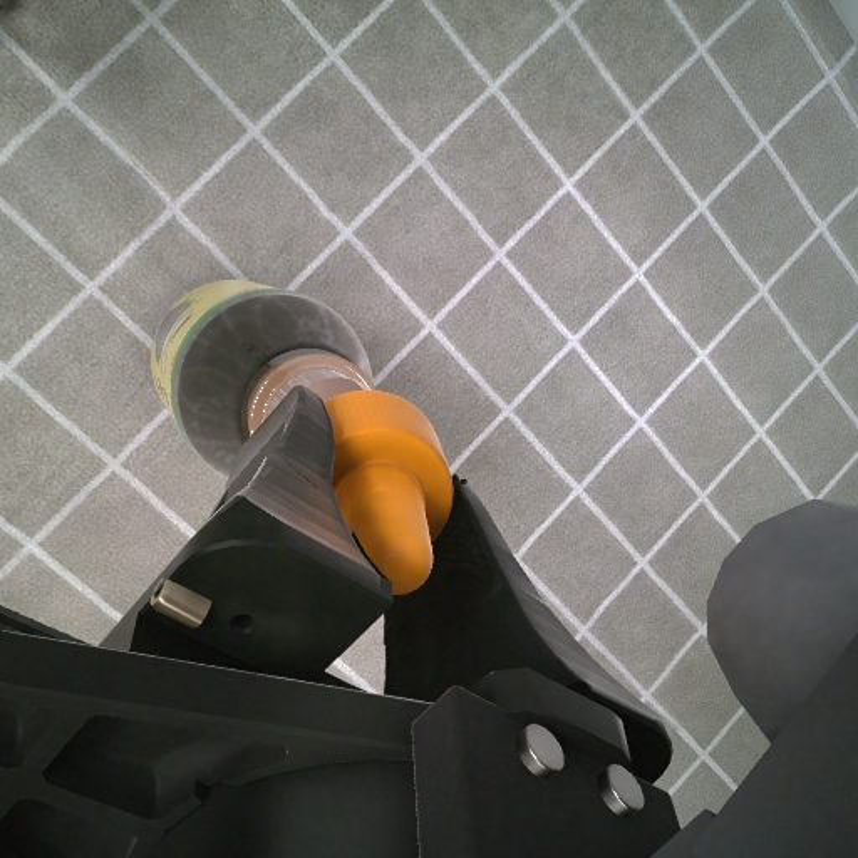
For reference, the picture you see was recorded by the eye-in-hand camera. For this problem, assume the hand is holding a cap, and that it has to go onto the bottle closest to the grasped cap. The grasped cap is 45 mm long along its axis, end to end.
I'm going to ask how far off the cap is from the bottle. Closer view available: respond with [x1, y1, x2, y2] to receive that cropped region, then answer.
[180, 280, 500, 600]
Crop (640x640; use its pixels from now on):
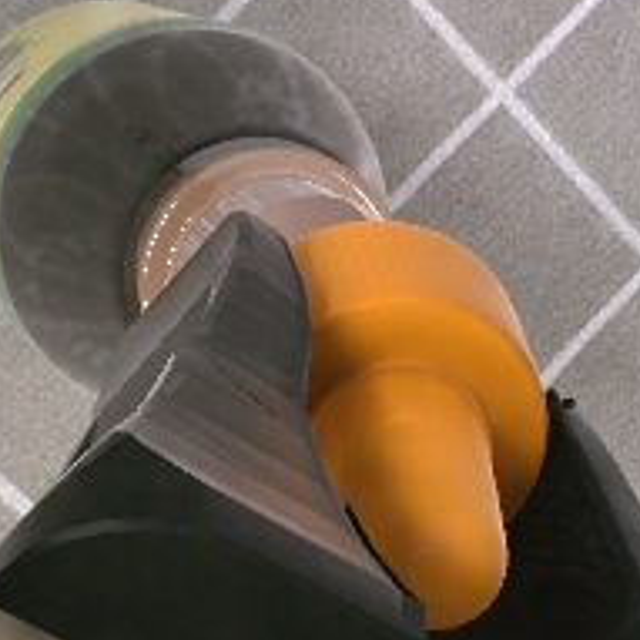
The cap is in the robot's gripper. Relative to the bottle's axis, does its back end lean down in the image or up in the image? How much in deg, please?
12° down
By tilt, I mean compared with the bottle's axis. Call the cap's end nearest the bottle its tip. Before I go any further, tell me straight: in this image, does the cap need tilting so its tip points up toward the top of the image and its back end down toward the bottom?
No
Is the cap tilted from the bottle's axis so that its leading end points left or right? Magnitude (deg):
7° right
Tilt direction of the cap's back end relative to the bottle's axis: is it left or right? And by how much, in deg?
7° left
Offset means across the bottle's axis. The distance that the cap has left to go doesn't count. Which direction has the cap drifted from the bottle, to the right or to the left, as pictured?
It has drifted to the right.
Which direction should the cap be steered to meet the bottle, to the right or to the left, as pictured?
It should be steered to the left.
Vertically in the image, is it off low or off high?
Low
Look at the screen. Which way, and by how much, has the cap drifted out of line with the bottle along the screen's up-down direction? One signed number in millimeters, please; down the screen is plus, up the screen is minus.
+2 mm
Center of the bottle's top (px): [282, 288]
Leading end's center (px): [366, 364]
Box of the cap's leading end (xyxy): [209, 218, 518, 502]
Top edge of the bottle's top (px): [280, 175]
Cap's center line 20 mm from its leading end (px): [398, 454]
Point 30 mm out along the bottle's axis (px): [352, 338]
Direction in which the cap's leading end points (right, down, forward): [-0.21, -0.38, 0.90]
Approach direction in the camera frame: [-0.33, -0.18, 0.93]
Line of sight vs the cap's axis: 26°
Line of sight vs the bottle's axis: 17°
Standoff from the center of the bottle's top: 31 mm
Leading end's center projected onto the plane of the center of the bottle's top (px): [292, 308]
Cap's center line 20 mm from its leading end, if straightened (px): [425, 409]
